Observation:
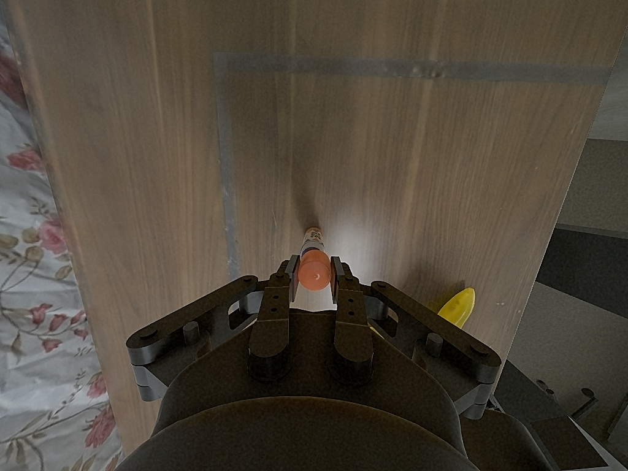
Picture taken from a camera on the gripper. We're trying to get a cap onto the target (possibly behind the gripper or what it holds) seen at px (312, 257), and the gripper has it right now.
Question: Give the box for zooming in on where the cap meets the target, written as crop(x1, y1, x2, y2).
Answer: crop(270, 200, 370, 300)
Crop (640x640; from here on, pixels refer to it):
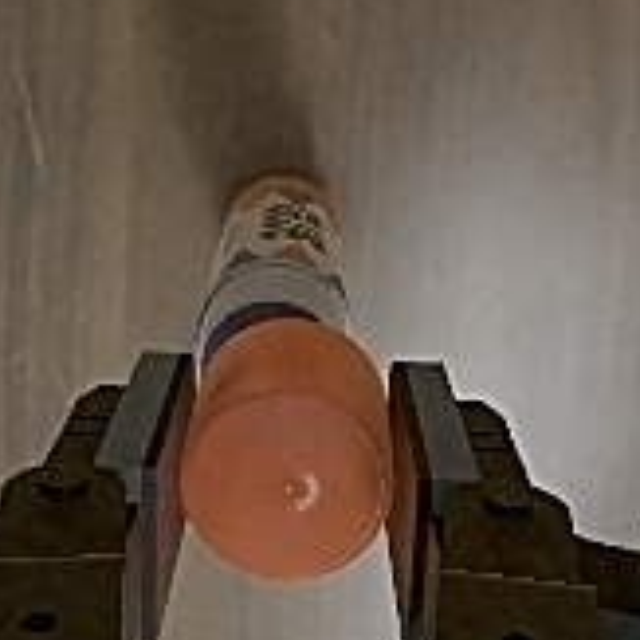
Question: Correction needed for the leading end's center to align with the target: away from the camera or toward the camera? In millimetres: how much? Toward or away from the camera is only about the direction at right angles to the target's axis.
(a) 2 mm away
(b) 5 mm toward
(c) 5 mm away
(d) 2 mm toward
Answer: a
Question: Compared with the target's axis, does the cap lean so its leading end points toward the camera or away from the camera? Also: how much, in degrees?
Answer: 0 deg
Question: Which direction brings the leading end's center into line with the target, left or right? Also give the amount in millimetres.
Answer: Left, 3 mm
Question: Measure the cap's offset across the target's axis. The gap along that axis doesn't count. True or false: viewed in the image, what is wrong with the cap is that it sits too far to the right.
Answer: True
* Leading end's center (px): [291, 409]
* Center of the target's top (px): [271, 370]
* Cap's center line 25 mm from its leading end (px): [286, 488]
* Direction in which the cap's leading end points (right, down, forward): [0.03, -0.23, 0.97]
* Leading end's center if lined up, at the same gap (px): [267, 421]
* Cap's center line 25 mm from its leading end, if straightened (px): [288, 488]
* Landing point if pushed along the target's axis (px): [293, 360]
